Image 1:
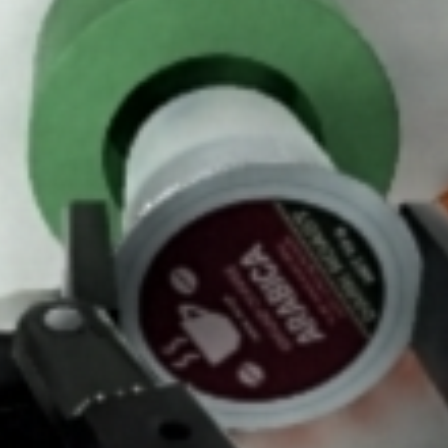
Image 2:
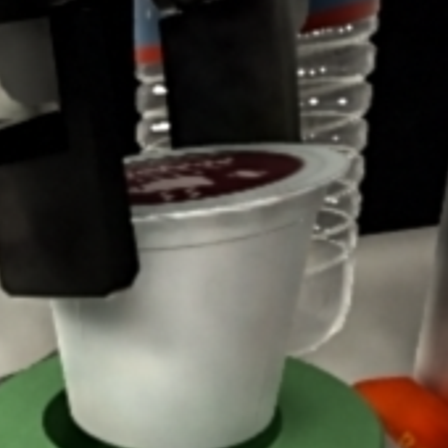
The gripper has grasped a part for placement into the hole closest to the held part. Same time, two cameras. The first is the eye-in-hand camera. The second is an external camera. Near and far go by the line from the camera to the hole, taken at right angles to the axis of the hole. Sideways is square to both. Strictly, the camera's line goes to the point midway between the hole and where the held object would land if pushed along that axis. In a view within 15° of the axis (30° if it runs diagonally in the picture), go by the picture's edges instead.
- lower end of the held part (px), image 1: (218, 168)
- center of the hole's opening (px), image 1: (212, 156)
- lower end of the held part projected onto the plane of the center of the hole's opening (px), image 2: (166, 413)
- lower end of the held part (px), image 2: (166, 408)
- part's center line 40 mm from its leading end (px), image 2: (166, 202)
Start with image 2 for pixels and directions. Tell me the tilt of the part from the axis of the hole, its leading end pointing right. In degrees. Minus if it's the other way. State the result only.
0
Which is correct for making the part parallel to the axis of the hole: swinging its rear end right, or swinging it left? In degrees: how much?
0 deg
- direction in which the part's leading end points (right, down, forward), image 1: [0.00, -0.39, 0.92]
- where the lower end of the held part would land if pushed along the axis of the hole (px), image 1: (217, 165)
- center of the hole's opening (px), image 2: (154, 413)
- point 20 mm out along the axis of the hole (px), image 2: (152, 319)
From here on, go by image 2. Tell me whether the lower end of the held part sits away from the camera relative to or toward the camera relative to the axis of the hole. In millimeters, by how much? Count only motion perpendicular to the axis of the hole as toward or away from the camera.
toward, 0.1 mm
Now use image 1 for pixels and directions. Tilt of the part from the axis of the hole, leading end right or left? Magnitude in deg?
left, 1 deg
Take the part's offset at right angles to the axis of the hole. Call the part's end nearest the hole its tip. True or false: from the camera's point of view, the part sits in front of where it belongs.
False
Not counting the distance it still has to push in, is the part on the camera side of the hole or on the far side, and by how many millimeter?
On the far side, 2.2 mm.
